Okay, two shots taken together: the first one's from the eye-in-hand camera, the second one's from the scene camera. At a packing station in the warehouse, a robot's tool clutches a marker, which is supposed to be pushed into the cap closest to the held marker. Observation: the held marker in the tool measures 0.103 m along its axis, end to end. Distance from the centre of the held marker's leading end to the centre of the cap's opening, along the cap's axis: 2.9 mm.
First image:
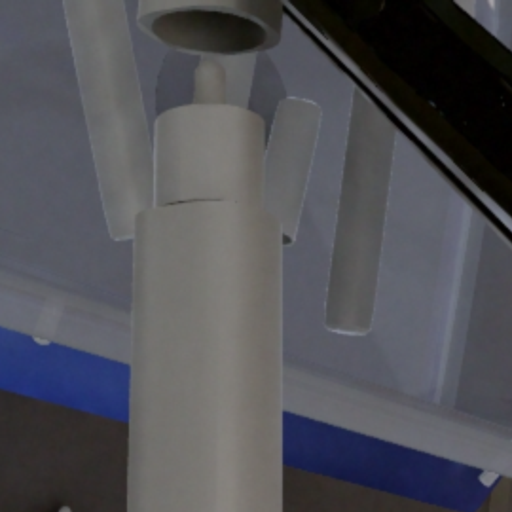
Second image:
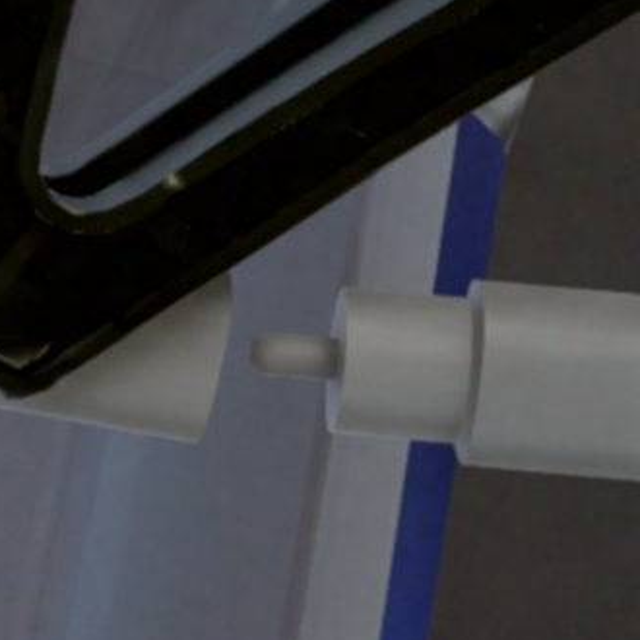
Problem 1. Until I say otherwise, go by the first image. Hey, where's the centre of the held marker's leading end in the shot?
(210, 61)
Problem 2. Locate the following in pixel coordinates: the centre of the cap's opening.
(209, 32)
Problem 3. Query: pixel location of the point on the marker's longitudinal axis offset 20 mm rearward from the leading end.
(208, 267)
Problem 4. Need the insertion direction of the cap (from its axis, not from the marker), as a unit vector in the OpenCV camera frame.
[0.08, -1.00, 0.06]
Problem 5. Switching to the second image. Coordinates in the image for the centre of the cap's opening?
(207, 350)
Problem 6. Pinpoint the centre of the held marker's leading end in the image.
(248, 352)
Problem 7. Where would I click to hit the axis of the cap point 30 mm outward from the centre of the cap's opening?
(616, 424)
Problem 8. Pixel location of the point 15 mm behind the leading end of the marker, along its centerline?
(458, 371)
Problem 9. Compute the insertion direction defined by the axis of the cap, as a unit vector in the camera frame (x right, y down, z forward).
[-0.98, -0.17, -0.11]
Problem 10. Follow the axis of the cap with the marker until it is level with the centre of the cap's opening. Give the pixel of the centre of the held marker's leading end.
(209, 345)
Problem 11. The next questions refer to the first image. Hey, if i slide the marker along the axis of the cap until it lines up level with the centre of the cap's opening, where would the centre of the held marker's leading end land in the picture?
(212, 31)
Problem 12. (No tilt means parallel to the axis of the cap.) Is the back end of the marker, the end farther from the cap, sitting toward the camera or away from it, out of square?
Toward the camera
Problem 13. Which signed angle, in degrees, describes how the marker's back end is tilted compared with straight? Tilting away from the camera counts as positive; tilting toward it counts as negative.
-5.8°
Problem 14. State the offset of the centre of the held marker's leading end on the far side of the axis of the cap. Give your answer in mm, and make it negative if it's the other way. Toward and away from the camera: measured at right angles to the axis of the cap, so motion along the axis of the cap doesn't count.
-0.3
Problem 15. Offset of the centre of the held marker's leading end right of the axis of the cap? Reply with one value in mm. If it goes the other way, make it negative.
0.3
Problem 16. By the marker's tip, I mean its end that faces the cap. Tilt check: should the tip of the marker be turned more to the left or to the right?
right
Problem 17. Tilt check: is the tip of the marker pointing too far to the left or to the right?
left
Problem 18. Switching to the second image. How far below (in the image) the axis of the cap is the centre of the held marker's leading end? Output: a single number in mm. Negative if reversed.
-0.4
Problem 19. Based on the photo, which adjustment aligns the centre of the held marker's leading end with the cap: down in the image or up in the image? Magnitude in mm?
0.4 mm down
